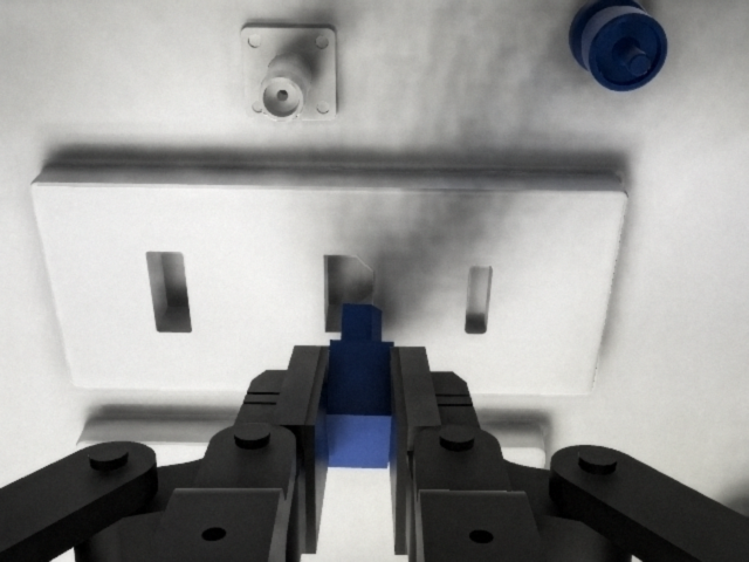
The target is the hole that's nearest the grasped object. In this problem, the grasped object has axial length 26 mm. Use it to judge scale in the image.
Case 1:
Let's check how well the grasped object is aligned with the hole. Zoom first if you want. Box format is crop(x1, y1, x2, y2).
crop(210, 210, 510, 510)
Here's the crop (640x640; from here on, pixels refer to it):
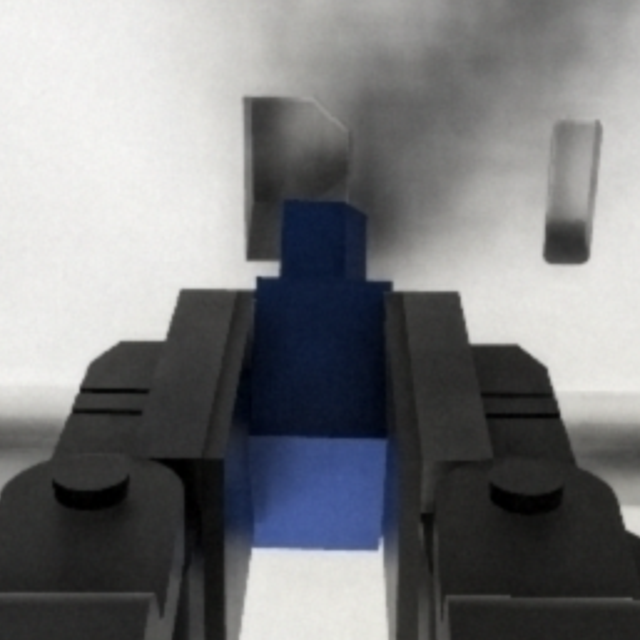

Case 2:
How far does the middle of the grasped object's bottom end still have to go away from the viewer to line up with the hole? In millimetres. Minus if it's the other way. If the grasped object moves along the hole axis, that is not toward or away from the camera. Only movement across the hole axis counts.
-5.2

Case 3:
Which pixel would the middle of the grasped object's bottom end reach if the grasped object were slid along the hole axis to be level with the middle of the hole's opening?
(323, 228)

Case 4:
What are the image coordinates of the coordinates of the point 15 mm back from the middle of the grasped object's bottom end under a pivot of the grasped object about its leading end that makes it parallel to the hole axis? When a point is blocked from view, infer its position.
(318, 344)

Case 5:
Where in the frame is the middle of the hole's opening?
(296, 181)

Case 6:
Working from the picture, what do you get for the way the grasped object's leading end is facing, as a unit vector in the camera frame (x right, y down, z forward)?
[0.01, -0.78, 0.63]

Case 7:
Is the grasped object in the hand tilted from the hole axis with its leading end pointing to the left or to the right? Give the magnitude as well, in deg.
1.1° left

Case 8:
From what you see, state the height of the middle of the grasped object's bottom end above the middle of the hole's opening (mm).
4.4

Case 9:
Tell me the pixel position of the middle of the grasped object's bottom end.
(322, 252)

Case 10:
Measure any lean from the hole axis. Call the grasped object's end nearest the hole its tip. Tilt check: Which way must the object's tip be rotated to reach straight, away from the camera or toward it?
The tip must be rotated 21.3° away from the camera.

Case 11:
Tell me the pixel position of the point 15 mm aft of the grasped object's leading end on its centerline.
(319, 385)

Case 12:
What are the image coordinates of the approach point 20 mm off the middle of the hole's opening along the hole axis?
(288, 298)
